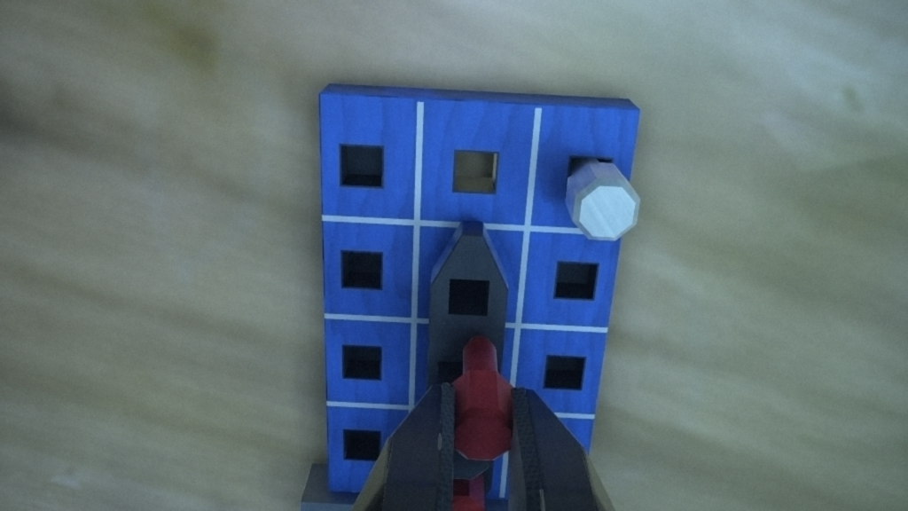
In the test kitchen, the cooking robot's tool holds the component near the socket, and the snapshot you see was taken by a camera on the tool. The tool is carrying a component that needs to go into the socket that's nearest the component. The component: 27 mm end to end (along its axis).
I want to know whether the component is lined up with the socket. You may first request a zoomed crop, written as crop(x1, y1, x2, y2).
crop(360, 250, 580, 470)
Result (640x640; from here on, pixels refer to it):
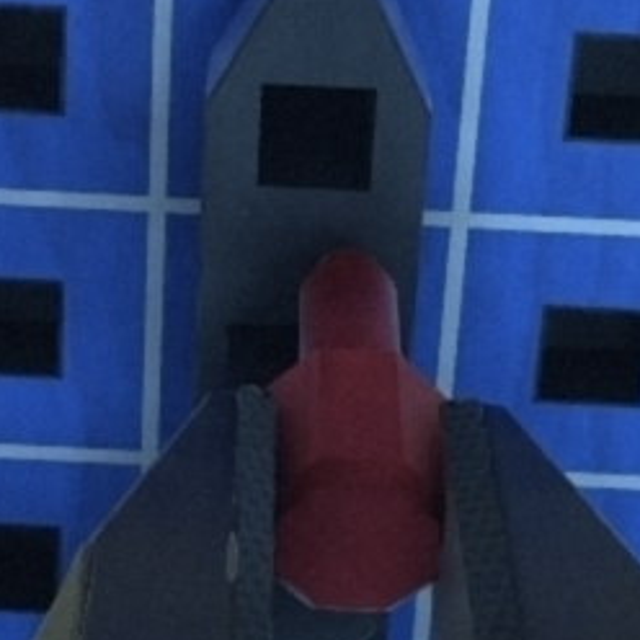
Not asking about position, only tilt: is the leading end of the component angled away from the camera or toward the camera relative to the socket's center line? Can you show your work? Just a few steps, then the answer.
Leading end at (346, 272)
20 mm back along its center line: (353, 466)
If it were straight, that would be at (352, 445)
The difference has a component of 21.6 px away from the camera
At about 14.28 px/mm, that's 21.6 / 14.28 = 1.5 mm
Its rear end leans asin(1.5 / 20) = 4° that way, so its leading end points toward the camera
Answer: toward
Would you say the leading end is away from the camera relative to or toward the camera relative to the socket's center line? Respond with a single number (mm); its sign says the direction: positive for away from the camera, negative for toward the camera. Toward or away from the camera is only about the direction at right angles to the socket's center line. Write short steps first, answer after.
Leading end at (346, 272), socket at (316, 137)
Gap along the axis ≈ 1.5 mm
Pushed straight in, it lands at (346, 260)
Its miss has a component of 123.3 px away from the camera
Scale that way ≈ 13.21 px/mm
Offset = 123.3 / 13.21 = 9.3 mm
Answer: 9.3
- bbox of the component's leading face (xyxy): [308, 239, 385, 304]
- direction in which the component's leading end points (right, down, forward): [0.01, -0.46, 0.89]
